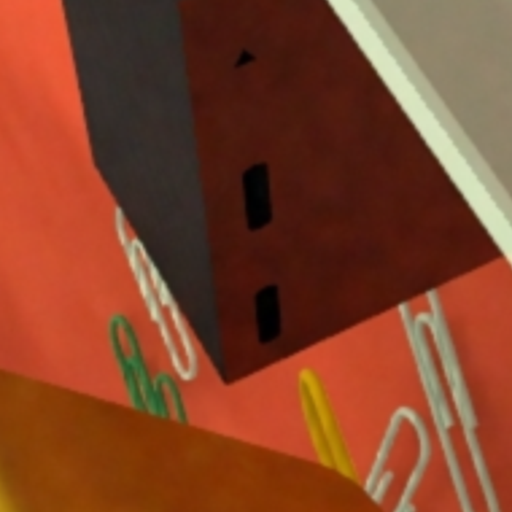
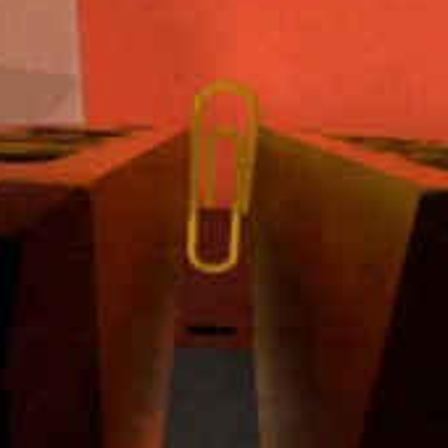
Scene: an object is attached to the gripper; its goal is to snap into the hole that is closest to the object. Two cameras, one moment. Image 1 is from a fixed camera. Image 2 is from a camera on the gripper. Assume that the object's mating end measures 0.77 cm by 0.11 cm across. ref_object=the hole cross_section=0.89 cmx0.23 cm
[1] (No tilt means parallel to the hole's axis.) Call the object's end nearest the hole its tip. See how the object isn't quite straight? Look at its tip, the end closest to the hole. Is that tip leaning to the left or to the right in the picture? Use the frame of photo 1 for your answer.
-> Right

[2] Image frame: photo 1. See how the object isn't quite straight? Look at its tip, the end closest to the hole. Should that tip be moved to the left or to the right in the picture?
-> Left

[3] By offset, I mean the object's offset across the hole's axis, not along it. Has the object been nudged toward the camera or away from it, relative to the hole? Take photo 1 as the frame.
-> Toward it

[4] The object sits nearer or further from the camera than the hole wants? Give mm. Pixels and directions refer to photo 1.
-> Nearer, 1.1 mm.

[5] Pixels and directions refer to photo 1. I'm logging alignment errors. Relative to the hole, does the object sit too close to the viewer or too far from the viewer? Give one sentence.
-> It sits too close to the viewer.

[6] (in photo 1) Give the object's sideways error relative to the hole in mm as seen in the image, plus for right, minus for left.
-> -4.3 mm
